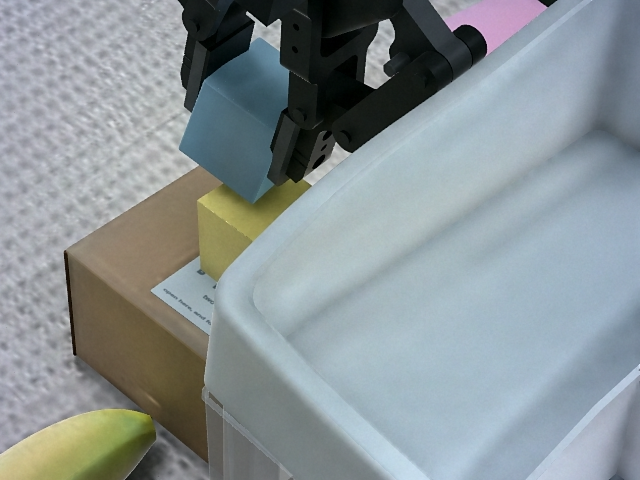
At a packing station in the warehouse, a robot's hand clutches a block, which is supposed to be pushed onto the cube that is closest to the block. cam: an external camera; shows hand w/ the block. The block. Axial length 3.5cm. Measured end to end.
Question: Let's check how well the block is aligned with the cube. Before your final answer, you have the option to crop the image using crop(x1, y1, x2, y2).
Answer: crop(90, 20, 420, 350)
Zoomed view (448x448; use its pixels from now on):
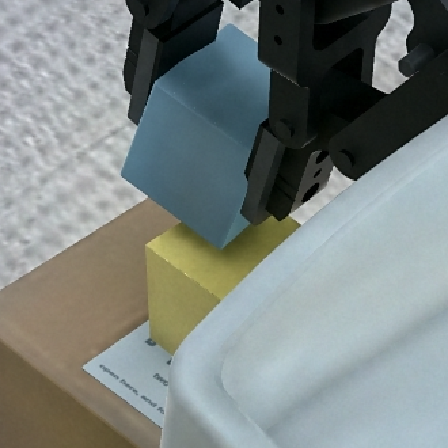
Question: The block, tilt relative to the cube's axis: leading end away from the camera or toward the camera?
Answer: away
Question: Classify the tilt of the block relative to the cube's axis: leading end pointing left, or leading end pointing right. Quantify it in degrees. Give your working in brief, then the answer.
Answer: Leading end at (205, 181)
30 mm back along its center line: (238, 103)
If it were straight, that would be at (206, 93)
The difference has a component of 32.7 px right
At about 3.96 px/mm, that's 32.7 / 3.96 = 8.3 mm
Its top leans asin(8.3 / 30) = 16° that way, so its leading end points left
Final answer: left, 16°
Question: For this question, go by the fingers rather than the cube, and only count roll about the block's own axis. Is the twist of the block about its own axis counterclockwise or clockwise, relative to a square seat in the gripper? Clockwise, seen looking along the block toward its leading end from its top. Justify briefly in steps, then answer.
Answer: Across its leading end, its midline runs from (156, 144) to (256, 219)
Square in the fingers, that would run from (160, 141) to (251, 222)
So it's rolled about 7° counterclockwise
Final answer: counterclockwise
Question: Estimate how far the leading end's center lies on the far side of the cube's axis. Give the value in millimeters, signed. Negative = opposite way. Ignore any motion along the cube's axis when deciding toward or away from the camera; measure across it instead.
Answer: 17.5
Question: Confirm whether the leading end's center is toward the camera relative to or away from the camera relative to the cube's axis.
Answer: away
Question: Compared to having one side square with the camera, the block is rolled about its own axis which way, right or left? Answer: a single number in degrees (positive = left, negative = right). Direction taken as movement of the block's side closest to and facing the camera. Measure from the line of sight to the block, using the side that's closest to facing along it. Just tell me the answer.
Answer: 19
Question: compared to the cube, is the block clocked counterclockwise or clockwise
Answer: counterclockwise
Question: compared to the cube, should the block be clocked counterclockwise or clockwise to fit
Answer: clockwise
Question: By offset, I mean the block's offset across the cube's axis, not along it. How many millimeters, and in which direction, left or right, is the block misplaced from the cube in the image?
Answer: 9.2 mm, left
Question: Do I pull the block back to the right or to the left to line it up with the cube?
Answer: right
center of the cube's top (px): (240, 246)
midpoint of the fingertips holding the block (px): (221, 141)
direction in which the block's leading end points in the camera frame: [-0.31, 0.62, 0.72]
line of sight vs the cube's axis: 46°
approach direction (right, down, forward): [-0.03, 0.71, 0.71]
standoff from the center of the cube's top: 6.5 mm
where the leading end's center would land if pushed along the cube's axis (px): (205, 200)
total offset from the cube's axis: 19.8 mm
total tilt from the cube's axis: 17°
